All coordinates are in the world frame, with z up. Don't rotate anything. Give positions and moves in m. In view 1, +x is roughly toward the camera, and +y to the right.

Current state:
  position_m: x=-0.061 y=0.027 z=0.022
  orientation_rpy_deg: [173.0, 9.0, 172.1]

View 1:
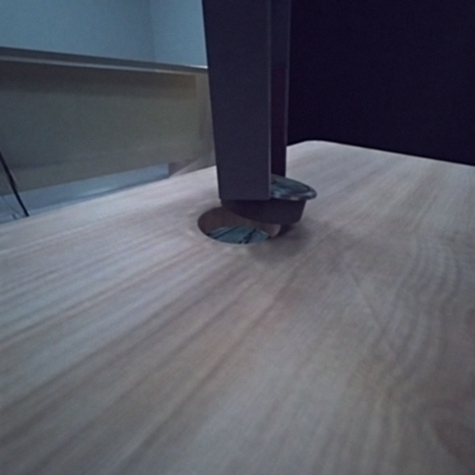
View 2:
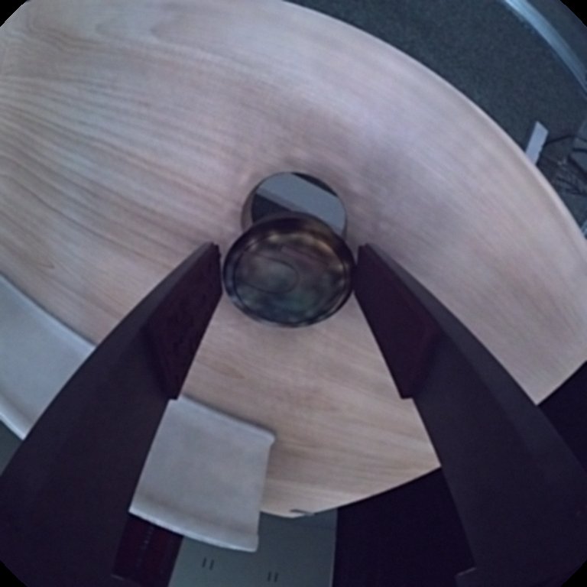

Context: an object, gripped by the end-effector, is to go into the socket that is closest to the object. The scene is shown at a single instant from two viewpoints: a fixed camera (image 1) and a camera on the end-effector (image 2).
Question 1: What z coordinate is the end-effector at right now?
0.022 m
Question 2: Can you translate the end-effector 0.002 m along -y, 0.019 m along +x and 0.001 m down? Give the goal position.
x=-0.042 y=0.025 z=0.021
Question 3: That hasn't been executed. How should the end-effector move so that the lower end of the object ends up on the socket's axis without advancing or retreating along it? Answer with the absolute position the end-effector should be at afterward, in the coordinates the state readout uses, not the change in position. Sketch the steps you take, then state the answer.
Now at x=-0.061 y=0.027 z=0.022
Move by x=-0.001 y=-0.011 z=0.000
x: -0.061 - 0.001 = -0.062
y: 0.027 - 0.011 = 0.016
z: 0.022 + 0.000 = 0.022
So: x=-0.062 y=0.016 z=0.022
